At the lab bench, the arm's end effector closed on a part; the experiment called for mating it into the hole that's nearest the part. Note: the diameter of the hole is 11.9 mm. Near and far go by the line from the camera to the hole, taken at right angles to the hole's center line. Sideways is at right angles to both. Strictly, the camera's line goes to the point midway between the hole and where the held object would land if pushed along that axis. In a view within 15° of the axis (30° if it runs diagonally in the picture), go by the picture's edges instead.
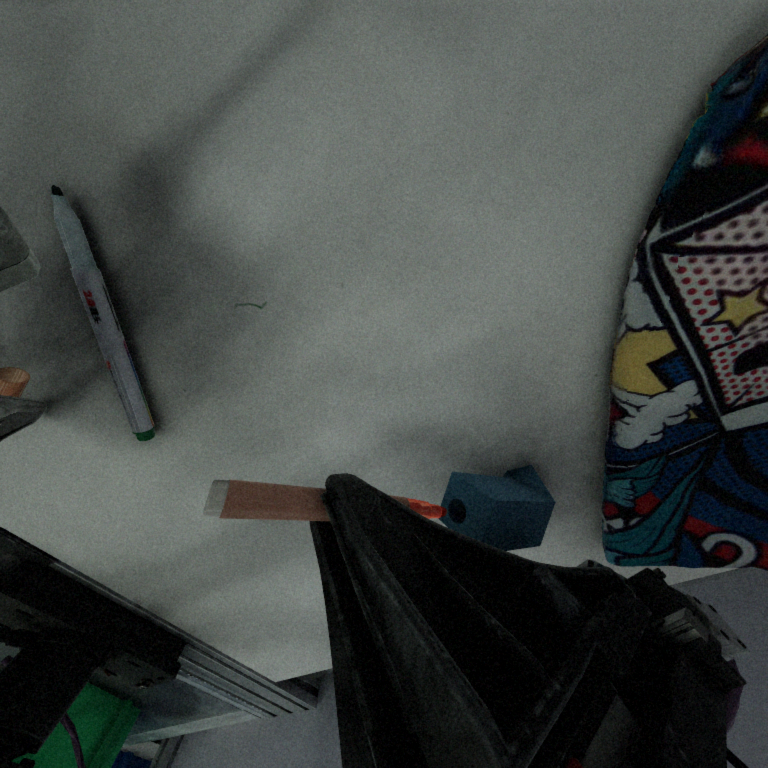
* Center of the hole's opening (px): (456, 511)
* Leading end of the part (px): (446, 511)
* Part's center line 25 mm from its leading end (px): (406, 509)
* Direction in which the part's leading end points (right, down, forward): [0.85, 0.26, 0.46]
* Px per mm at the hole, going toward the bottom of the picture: 2.1
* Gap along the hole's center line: 7.9 mm
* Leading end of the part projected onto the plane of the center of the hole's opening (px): (457, 511)
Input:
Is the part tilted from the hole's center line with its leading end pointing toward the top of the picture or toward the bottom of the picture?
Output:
Down
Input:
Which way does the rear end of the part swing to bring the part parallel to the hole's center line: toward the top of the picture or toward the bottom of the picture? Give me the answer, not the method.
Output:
Down
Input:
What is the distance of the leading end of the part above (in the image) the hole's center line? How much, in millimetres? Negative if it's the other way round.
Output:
-0.3
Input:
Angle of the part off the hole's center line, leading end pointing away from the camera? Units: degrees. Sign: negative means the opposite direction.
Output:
-4
